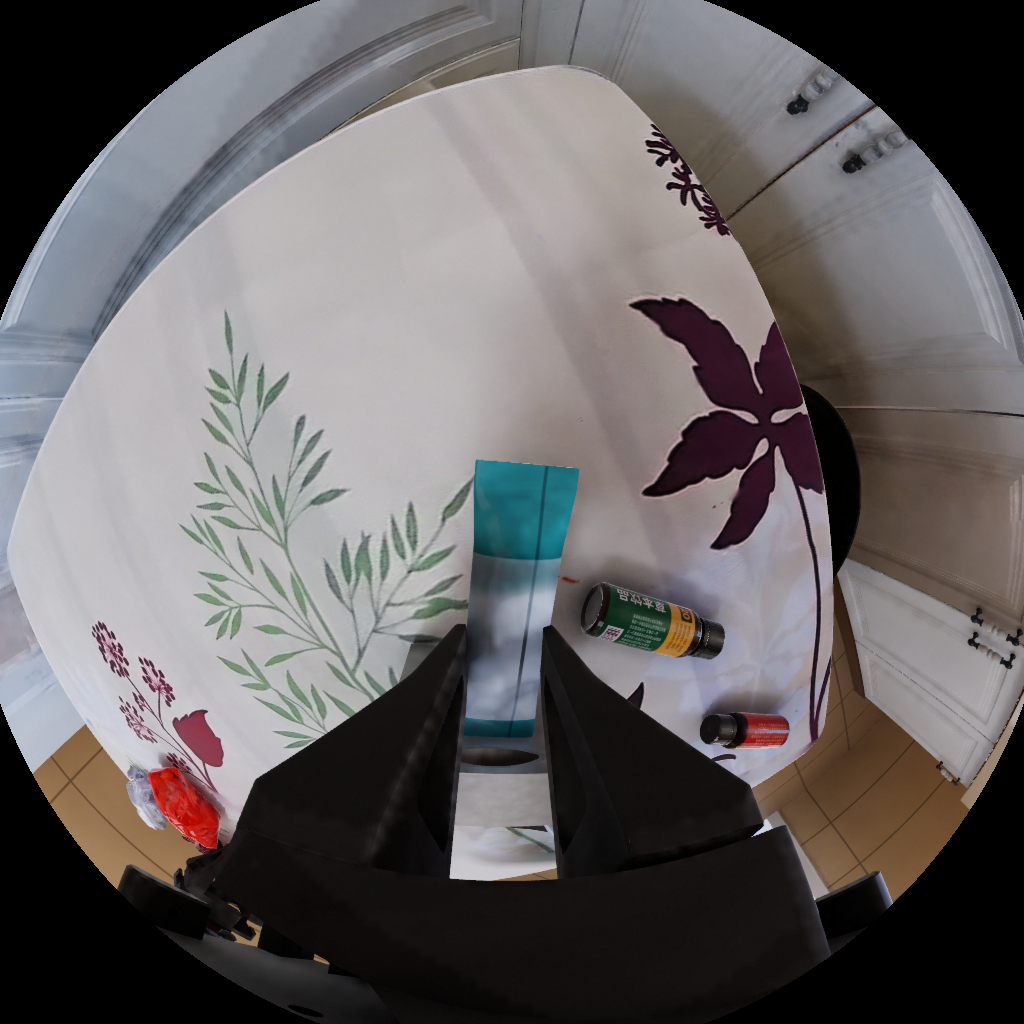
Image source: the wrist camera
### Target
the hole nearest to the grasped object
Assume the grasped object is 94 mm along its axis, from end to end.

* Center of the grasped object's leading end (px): (495, 736)
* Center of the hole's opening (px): (493, 757)
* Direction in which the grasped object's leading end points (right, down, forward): [-0.10, 0.96, 0.27]
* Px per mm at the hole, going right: 3.0
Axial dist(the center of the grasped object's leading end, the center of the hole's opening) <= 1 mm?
Yes
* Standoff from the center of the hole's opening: 0.8 mm
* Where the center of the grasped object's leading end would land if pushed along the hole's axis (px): (495, 737)
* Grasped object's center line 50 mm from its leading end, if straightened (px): (506, 614)
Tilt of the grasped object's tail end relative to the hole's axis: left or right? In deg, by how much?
Right, 1°
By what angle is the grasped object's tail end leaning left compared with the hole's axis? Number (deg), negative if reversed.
-1
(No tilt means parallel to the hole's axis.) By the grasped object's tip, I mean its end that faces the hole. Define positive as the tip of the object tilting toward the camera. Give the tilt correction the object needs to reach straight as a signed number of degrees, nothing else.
4
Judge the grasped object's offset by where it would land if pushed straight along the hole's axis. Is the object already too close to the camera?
No
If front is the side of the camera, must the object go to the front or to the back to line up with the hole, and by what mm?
To the front, 9.5 mm.
